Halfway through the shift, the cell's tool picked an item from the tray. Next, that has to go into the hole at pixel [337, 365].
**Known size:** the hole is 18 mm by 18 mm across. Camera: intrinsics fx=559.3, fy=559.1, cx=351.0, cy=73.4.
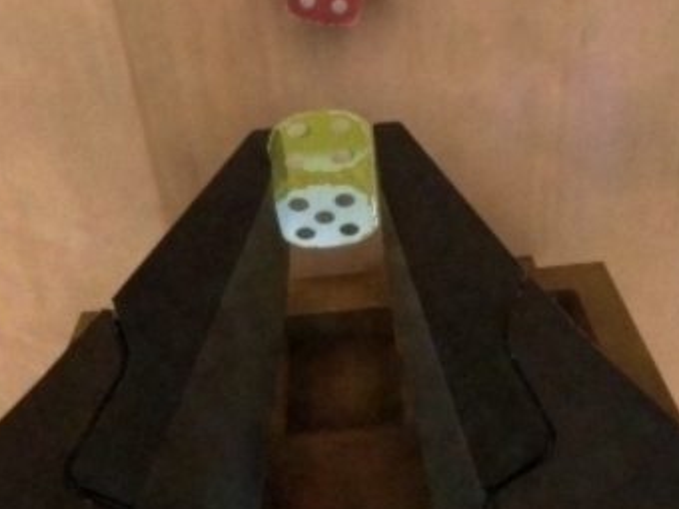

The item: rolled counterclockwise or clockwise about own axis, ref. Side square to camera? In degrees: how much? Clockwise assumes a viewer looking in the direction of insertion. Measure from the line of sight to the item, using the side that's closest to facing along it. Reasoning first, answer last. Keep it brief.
Across its leading end, its midline runs from (284, 213) to (377, 205)
Square to the camera, that would run from (284, 219) to (376, 199)
So it's rolled about 8° clockwise
Answer: 8° clockwise
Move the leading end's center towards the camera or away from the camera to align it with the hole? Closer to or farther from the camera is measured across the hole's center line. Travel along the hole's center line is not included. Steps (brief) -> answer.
Leading end at (330, 209), hole at (337, 365)
Gap along the axis ≈ 19.3 mm
Pushed straight in, it lands at (344, 290)
Its miss has a component of 70.8 px away from the camera
Scale that way ≈ 5.76 px/mm
Offset = 70.8 / 5.76 = 12.3 mm
Answer: Towards
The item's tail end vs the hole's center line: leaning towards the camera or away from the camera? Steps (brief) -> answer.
Leading end at (330, 209)
10 mm back along its center line: (322, 162)
If it were straight, that would be at (322, 158)
The difference has a component of 3.7 px towards the camera
At about 4.77 px/mm, that's 3.7 / 4.77 = 0.8 mm
Its tail end leans asin(0.8 / 10) = 5° that way, so its leading end points away from the camera
Answer: Towards
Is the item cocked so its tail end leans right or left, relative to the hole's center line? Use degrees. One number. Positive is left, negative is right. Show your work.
Leading end at (330, 209)
10 mm back along its center line: (322, 162)
If it were straight, that would be at (322, 158)
The difference has a component of 1.2 px left
At about 7.24 px/mm, that's 1.2 / 7.24 = 0.2 mm
Its tail end leans asin(0.2 / 10) = 1° that way, so its leading end points right
Answer: 1
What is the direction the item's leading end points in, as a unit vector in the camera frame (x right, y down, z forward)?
[0.10, 0.79, 0.60]
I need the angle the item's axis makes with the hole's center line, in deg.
5
